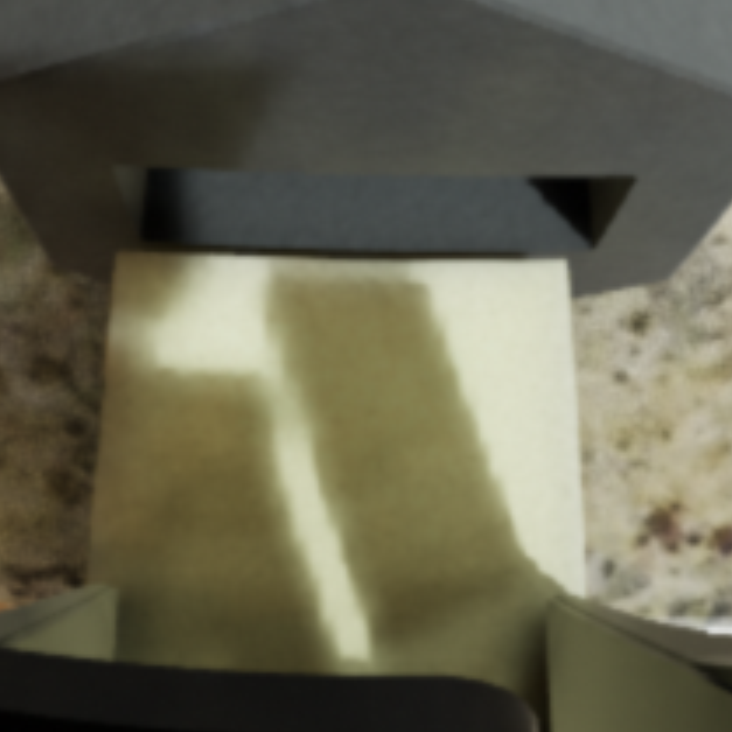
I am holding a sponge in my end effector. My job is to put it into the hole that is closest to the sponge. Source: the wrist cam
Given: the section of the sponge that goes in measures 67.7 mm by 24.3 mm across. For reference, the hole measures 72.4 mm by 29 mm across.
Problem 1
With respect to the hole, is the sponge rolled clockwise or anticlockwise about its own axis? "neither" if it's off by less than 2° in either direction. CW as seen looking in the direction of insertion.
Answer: neither
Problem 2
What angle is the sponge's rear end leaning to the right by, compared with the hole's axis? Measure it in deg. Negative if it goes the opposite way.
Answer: 0
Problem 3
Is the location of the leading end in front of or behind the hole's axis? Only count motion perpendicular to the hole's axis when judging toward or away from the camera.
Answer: behind
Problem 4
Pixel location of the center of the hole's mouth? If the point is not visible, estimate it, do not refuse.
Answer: (372, 215)
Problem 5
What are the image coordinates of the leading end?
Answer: (340, 281)
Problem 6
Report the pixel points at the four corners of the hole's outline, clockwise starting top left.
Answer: (110, 164), (640, 175), (593, 250), (139, 240)
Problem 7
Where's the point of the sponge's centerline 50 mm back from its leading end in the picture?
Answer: (332, 600)
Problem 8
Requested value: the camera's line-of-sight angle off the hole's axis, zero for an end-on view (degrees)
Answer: 68°
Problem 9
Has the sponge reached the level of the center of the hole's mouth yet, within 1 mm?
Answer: no
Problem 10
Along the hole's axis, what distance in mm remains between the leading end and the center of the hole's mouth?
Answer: 4.9 mm
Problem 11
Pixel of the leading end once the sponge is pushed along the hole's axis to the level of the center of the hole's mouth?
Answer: (341, 252)
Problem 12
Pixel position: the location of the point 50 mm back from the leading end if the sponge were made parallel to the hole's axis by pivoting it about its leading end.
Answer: (331, 600)
